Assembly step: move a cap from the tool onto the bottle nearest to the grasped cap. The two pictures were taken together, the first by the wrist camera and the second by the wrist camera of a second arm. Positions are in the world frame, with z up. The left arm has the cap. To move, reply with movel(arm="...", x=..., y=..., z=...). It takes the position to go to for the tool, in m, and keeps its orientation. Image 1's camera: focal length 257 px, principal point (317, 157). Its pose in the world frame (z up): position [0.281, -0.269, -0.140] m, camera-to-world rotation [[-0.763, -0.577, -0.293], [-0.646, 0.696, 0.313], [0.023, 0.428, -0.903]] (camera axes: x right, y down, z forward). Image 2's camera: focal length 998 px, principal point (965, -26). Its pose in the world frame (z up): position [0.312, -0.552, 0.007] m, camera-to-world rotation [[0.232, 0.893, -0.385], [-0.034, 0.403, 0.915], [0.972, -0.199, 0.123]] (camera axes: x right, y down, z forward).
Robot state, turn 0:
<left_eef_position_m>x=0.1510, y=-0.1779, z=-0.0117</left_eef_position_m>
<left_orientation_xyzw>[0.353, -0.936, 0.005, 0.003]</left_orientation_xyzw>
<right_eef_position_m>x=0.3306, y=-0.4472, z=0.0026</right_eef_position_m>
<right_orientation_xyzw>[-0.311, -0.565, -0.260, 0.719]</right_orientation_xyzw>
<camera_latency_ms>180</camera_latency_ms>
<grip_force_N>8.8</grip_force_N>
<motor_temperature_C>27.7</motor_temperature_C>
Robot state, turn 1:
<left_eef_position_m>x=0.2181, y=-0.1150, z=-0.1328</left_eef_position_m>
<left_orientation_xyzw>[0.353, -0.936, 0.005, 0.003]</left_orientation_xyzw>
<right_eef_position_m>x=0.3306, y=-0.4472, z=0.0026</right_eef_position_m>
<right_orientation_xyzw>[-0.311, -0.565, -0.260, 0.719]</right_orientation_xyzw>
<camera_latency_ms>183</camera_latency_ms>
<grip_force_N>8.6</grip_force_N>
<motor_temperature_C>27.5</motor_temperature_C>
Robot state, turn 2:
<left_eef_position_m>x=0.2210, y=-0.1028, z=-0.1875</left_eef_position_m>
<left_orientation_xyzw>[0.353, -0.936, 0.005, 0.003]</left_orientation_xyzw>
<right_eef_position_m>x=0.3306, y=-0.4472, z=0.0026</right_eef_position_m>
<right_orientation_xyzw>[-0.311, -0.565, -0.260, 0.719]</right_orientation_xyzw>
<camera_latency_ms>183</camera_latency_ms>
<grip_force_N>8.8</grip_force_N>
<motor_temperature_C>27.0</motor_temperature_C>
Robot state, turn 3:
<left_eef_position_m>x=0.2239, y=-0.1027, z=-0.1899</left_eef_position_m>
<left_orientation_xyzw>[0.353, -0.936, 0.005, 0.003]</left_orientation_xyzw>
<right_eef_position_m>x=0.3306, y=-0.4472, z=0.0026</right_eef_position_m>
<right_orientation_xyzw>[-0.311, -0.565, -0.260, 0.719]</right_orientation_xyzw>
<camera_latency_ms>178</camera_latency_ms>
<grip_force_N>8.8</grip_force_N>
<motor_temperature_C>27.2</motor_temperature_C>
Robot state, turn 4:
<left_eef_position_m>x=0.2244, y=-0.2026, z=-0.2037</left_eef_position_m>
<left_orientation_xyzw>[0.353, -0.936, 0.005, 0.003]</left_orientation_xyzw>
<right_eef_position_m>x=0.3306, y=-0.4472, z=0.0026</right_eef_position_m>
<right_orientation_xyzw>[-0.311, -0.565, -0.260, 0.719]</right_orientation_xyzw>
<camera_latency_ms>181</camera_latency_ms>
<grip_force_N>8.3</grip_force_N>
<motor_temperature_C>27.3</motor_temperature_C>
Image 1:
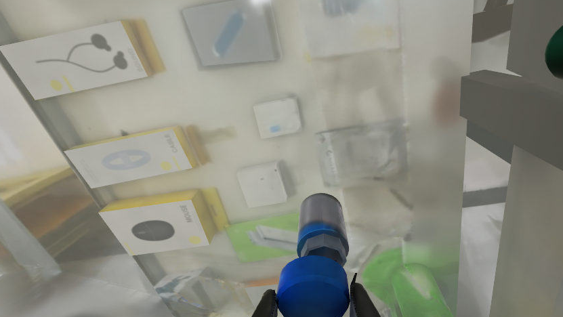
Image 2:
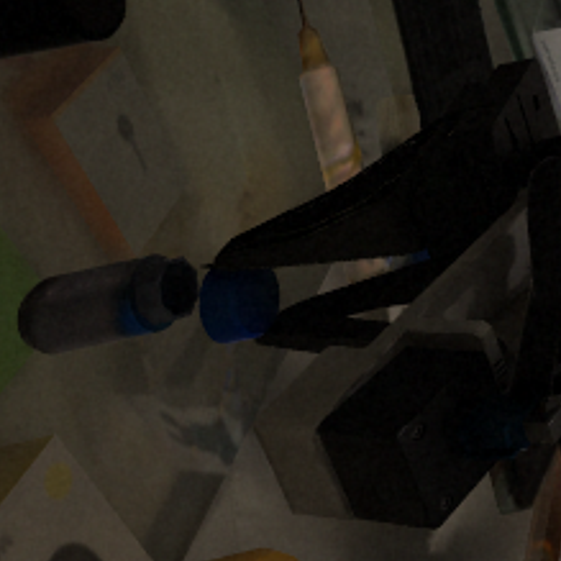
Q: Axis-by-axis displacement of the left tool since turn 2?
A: x=0.0034, y=-0.0998, z=-0.0162

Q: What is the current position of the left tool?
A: x=0.2244, y=-0.2026, z=-0.2037

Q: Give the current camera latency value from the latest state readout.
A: 181 ms

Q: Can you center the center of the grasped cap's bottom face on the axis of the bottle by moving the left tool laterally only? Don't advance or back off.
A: movel(arm="left", x=0.2156, y=-0.1995, z=-0.2037)
